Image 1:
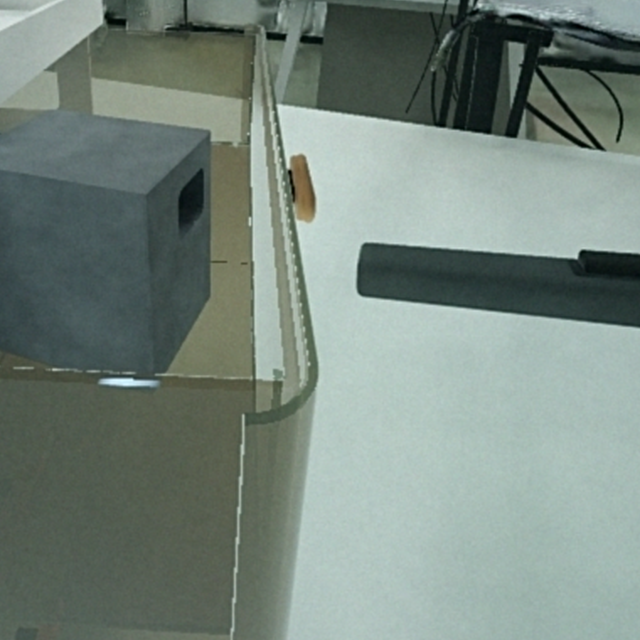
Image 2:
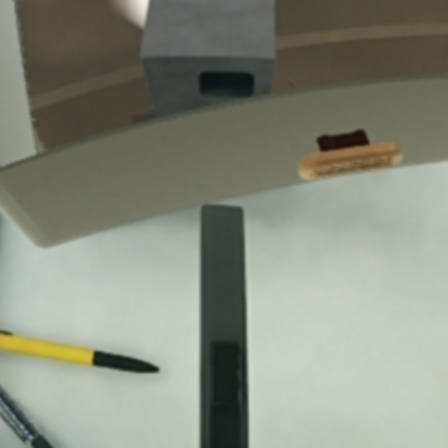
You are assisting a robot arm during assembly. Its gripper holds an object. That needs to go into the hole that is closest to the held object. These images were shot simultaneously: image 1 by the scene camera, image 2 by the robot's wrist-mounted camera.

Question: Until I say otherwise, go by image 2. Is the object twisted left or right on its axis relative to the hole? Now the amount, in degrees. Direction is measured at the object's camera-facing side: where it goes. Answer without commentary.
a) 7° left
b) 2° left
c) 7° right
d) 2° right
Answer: c
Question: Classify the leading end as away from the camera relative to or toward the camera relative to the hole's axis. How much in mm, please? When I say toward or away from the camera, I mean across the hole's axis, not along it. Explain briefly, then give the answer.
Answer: Image 2: leading end at [221, 209], hole at [226, 84]
Image 1: leading end at [357, 268], hole at [191, 203]
Let g be the gap along the axis, d the offset away from image 2's camera, and s the offset to the right in image 2
s ≈ 0.2 mm
In image 2 it looks 38.6 mm out along the axis: 0.78 g + 0.62 d = 38.6
In image 1 it looks 8.4 mm across the axis (down is positive): 0.89 d - 0.45 s = 8.4
Solving: g = 41.9 mm, d = 9.5 mm
Final answer: away, 9.5 mm
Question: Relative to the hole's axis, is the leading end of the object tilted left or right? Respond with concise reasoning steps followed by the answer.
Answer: Leading end at [221, 209]
50 mm back along its center line: [222, 367]
If it were straight, that would be at [213, 370]
The difference has a component of 9.3 px right
At about 3.58 px/mm, that's 9.3 / 3.58 = 2.6 mm
Its back end leans asin(2.6 / 50) = 3° that way, so its leading end points left
Final answer: left
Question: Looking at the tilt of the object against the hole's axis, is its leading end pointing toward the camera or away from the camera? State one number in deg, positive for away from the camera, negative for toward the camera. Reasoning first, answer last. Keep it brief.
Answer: If it were straight, the object would be seen about 64° from end-on
It's seen about 59° from end-on
Its back end leans 64 - 59 = 5° toward the camera, so its leading end points away from the camera
Final answer: 5
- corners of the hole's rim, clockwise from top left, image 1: [203, 165], [203, 211], [178, 243], [177, 193]
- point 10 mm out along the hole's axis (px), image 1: [229, 209]
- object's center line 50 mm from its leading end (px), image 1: [600, 291]
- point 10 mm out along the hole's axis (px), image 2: [225, 108]
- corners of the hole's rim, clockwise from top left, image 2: [197, 71], [254, 72], [253, 98], [200, 96]
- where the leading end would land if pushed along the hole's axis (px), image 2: [226, 101]
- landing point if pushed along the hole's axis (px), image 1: [191, 236]
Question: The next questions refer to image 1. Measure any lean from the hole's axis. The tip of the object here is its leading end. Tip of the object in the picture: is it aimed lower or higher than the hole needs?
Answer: lower
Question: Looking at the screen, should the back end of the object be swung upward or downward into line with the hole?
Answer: downward
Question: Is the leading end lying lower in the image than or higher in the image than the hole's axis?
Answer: lower
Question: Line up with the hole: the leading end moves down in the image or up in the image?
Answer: up
